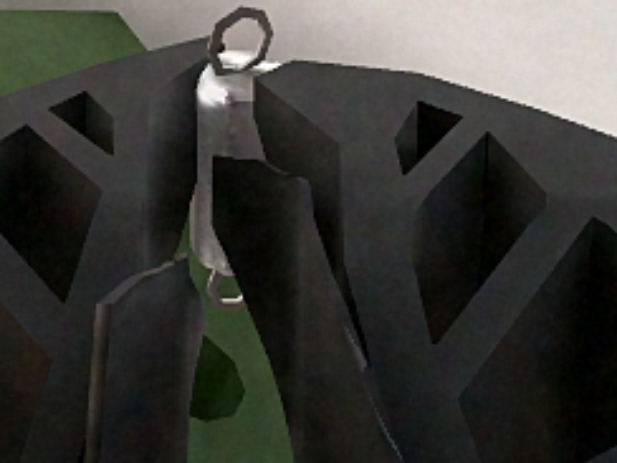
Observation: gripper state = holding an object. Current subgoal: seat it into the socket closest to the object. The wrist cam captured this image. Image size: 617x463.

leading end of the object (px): (238,310)
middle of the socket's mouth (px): (188,370)
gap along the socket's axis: 4.0 mm
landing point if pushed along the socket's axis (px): (217,348)
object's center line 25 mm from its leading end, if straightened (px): (381,56)

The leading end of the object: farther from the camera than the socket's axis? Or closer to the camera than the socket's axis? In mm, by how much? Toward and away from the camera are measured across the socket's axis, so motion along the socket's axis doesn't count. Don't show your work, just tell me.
farther, 4.3 mm

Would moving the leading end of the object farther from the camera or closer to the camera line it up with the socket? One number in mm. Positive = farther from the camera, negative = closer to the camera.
-4.3

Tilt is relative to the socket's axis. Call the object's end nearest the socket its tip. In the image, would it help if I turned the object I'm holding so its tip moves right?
No

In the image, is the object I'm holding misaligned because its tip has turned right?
Yes
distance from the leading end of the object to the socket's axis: 4.4 mm
